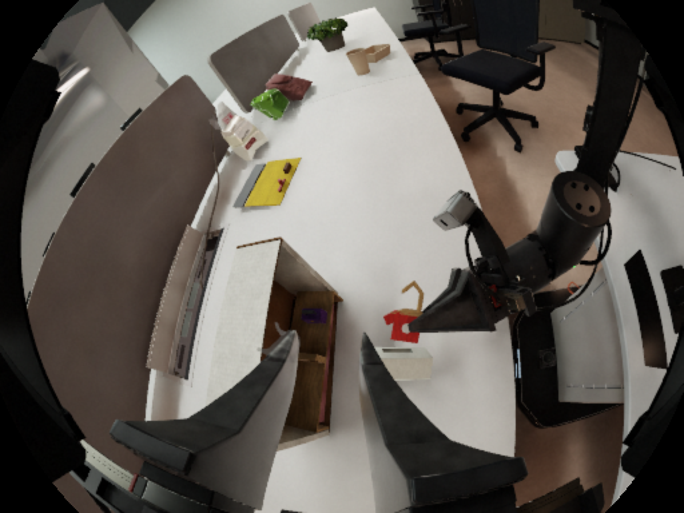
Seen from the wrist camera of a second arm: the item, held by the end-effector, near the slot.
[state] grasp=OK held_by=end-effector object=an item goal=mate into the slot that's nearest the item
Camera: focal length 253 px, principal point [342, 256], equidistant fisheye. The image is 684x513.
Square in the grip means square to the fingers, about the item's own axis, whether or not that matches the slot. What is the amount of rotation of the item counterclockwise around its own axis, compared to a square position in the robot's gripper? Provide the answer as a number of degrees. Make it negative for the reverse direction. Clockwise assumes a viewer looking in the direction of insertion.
-1

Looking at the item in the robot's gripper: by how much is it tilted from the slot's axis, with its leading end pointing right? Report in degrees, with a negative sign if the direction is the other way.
-5

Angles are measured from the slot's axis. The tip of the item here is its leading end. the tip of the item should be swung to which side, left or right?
right

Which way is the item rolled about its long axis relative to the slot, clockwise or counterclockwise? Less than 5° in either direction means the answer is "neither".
clockwise

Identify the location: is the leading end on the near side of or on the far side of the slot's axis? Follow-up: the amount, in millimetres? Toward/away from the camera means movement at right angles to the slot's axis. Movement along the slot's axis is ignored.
Hard to tell from this view: probably between 19.0 mm to the near side and 2.0 mm to the near side. A closer look or another angle would help.

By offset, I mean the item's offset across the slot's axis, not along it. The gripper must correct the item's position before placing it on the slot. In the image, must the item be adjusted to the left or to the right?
To the left

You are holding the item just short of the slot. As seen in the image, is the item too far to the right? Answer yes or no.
Yes
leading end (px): [404, 340]
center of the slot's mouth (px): [397, 350]
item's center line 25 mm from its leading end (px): [408, 317]
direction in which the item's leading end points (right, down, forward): [-0.13, 0.99, 0.00]
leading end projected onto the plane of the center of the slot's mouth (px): [402, 353]
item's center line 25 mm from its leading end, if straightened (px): [406, 317]
